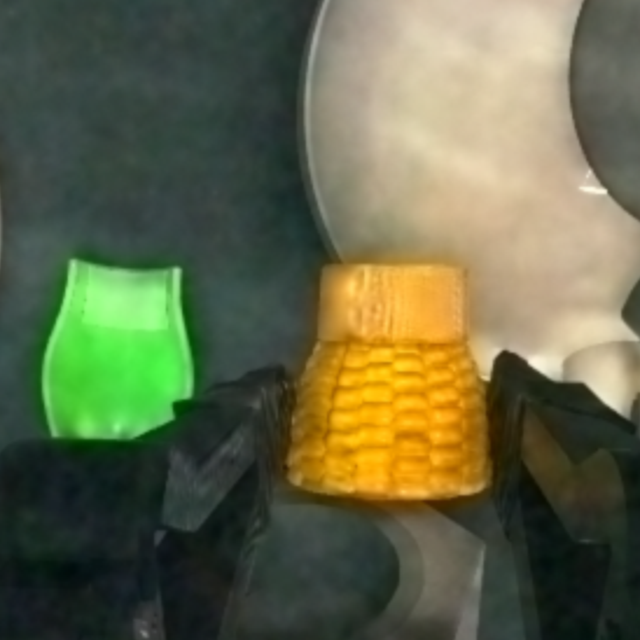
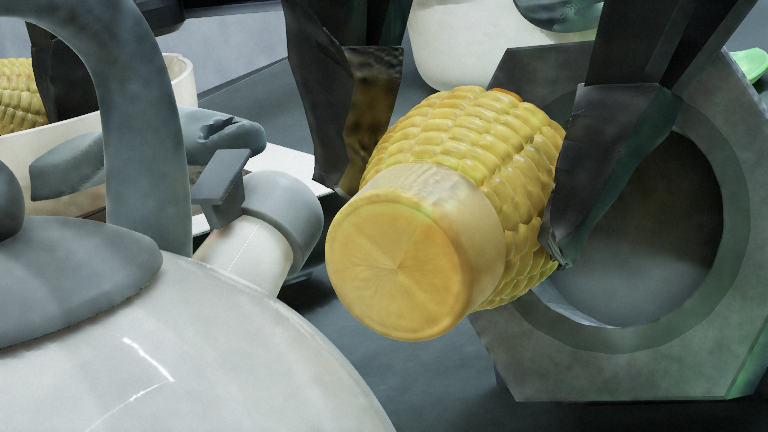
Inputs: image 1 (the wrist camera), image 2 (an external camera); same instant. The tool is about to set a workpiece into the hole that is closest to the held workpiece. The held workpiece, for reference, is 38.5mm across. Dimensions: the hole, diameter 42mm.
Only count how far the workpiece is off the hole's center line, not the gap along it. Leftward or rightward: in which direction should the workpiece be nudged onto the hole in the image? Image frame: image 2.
Rightward
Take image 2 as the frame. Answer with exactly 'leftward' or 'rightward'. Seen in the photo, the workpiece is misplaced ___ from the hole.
leftward
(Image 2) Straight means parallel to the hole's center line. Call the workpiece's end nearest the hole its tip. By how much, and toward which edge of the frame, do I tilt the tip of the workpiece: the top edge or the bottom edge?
26° toward the bottom edge
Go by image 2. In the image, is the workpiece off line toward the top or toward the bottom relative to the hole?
Toward the top
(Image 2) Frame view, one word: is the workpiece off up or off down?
up
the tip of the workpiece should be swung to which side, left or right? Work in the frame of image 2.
left
